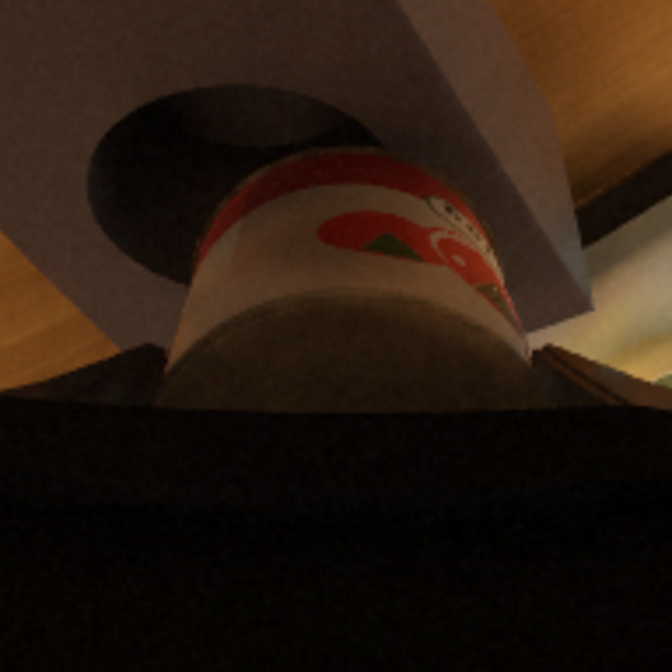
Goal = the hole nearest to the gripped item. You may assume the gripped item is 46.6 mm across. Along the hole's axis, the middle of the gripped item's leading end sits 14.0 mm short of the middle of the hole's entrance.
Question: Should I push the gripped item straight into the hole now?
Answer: No. Tilt the gripped item's rear end 30 degrees to the far side, pivoting on its leading end. Move the gripped item 1.55 cm left and 0.58 cm to the near side. Then push it straight in.
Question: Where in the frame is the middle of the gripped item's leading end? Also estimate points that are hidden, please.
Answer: [345, 293]
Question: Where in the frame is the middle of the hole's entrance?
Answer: [243, 198]
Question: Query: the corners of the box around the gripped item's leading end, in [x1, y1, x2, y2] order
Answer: [188, 145, 503, 428]
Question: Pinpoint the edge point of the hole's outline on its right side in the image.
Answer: [400, 199]
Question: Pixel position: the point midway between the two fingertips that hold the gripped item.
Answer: [340, 376]
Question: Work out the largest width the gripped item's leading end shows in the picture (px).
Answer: 316 px
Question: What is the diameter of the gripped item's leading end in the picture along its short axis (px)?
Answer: 282 px
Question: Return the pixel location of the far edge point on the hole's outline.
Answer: [246, 294]
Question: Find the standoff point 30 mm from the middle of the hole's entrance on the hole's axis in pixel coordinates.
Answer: [235, 356]
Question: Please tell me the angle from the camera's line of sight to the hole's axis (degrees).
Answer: 48 degrees
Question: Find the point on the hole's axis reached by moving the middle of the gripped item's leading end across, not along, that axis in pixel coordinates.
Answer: [239, 268]
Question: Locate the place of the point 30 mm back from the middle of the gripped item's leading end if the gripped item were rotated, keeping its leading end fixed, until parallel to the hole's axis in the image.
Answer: [351, 463]
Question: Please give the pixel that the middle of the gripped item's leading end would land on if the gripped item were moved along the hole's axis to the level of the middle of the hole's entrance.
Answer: [343, 224]
